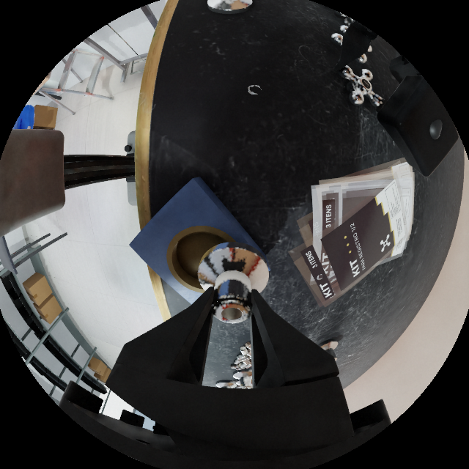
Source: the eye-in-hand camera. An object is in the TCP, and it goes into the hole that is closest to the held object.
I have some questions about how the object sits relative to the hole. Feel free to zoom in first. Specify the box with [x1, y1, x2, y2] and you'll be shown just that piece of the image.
[110, 140, 340, 370]
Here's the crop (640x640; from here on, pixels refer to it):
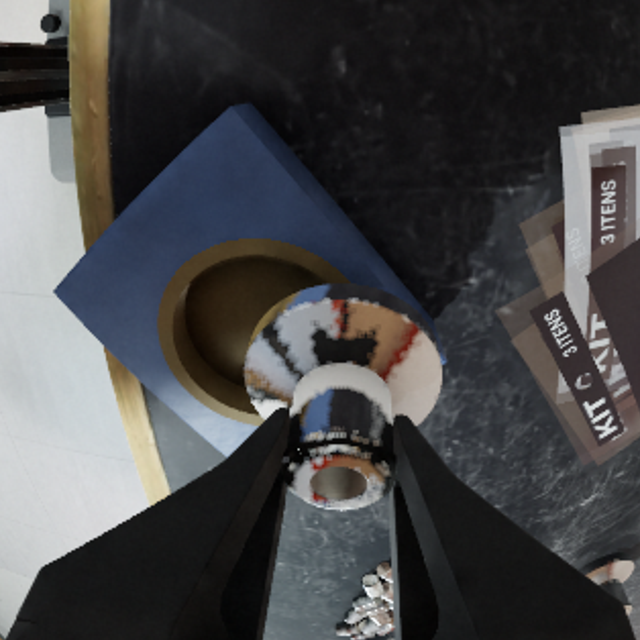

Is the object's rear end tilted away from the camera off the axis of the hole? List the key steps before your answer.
Leading end at (343, 367)
30 mm back along its center line: (340, 443)
If it were straight, that would be at (343, 435)
The difference has a component of 7.9 px away from the camera
At about 3.01 px/mm, that's 7.9 / 3.01 = 2.6 mm
Its rear end leans asin(2.6 / 30) = 5° that way, so its leading end points toward the camera
So: Yes

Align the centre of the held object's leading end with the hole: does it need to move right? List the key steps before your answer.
Leading end at (343, 367), hole at (261, 343)
Gap along the axis ≈ 17.8 mm
Pushed straight in, it lands at (343, 337)
Its miss has a component of 80.0 px right
Scale that way ≈ 3.04 px/mm
Offset = 80.0 / 3.04 = 26.3 mm
So: No

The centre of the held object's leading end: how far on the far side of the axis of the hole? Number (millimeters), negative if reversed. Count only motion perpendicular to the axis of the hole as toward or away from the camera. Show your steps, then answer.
Leading end at (343, 367), hole at (261, 343)
Gap along the axis ≈ 17.8 mm
Pushed straight in, it lands at (343, 337)
Its miss has a component of 18.7 px toward the camera
Scale that way ≈ 2.6 px/mm
Offset = 18.7 / 2.6 = 7.2 mm
So: -7.2

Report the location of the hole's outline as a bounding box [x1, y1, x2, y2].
[172, 255, 355, 415]

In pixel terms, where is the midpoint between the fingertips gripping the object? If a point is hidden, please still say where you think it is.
(341, 430)

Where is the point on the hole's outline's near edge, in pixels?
(271, 256)

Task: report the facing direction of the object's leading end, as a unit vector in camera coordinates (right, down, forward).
[0.02, -0.44, 0.90]

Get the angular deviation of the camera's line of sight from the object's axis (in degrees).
39

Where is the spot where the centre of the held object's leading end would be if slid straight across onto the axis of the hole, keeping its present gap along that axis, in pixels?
(252, 373)
